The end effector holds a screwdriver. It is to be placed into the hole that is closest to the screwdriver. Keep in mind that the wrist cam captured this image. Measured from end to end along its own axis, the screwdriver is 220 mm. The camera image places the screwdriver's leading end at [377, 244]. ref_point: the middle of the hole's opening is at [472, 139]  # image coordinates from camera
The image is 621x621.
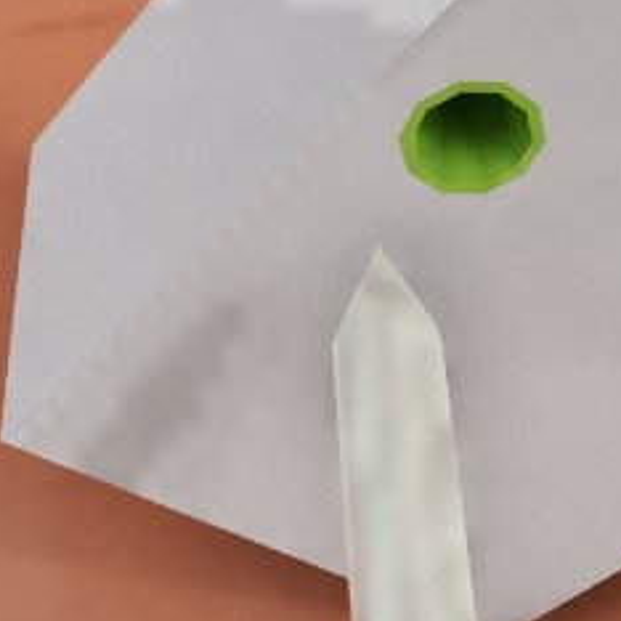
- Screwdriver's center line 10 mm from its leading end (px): [394, 418]
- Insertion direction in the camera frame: [-0.07, -0.84, 0.54]
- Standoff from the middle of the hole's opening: 9 mm
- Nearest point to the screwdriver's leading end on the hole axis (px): [488, 264]
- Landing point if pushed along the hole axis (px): [368, 118]
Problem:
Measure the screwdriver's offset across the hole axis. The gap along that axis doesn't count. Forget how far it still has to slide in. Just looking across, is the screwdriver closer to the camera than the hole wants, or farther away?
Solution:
closer
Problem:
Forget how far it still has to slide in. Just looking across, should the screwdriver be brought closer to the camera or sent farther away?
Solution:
farther away
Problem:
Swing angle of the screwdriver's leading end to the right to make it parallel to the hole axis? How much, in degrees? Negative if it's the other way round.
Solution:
1
